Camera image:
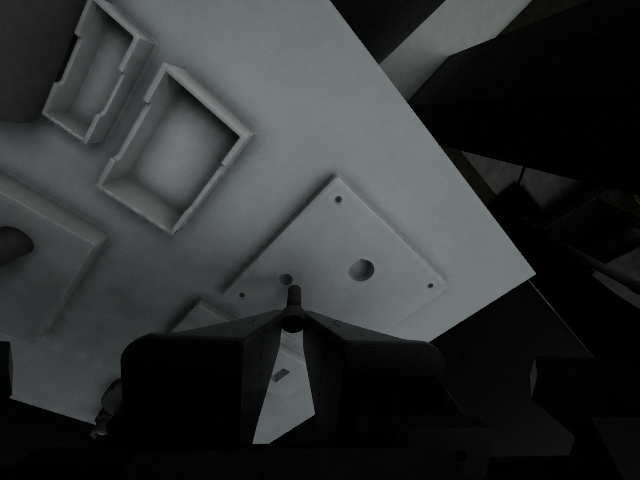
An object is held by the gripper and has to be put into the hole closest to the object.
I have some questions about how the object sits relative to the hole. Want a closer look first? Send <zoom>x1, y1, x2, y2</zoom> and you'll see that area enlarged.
<zoom>250, 230, 350, 330</zoom>
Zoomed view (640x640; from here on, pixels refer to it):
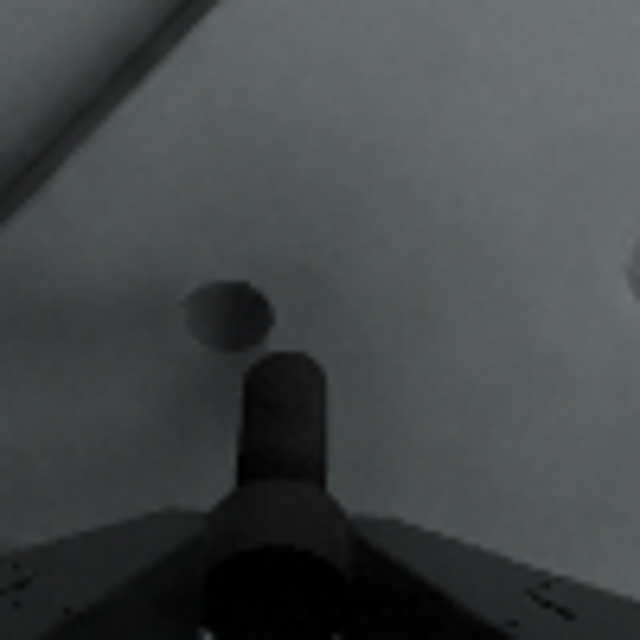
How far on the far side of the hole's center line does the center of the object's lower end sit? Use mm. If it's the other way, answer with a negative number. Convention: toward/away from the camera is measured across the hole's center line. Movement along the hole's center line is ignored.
1
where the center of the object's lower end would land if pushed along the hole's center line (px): (290, 327)
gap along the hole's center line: 9 mm
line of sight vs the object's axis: 38°
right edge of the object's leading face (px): (328, 388)
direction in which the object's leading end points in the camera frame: [-0.06, -0.44, 0.89]
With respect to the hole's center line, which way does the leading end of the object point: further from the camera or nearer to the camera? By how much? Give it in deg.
further, 1°
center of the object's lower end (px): (286, 385)
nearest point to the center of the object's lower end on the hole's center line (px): (220, 375)
